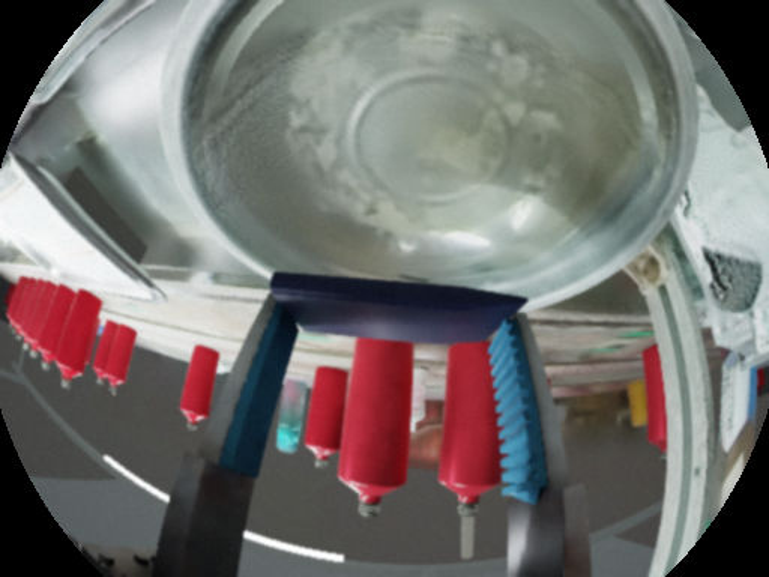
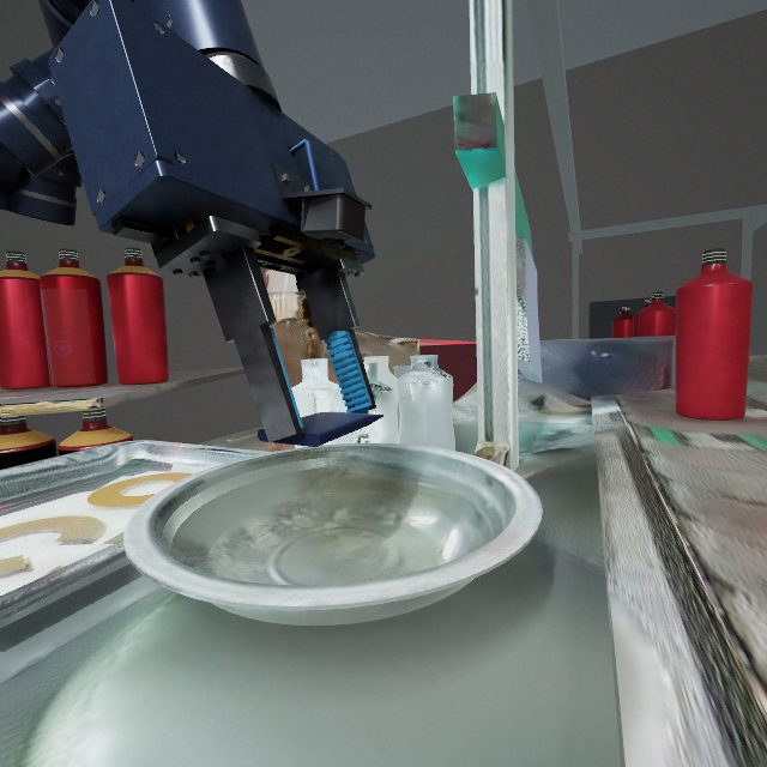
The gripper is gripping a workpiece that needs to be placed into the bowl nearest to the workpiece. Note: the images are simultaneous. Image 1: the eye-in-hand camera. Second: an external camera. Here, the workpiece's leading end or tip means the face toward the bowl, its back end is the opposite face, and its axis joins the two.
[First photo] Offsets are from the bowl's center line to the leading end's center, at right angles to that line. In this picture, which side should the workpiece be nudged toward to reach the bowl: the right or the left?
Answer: It should be nudged toward the right.
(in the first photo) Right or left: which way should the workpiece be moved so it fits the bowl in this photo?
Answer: right
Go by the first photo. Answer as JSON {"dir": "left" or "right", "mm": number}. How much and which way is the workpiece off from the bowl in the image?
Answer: {"dir": "left", "mm": 13.6}
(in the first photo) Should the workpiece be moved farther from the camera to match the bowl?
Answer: Yes
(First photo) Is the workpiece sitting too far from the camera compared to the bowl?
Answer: No
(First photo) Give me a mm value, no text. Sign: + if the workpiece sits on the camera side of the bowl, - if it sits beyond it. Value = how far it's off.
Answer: 3.0
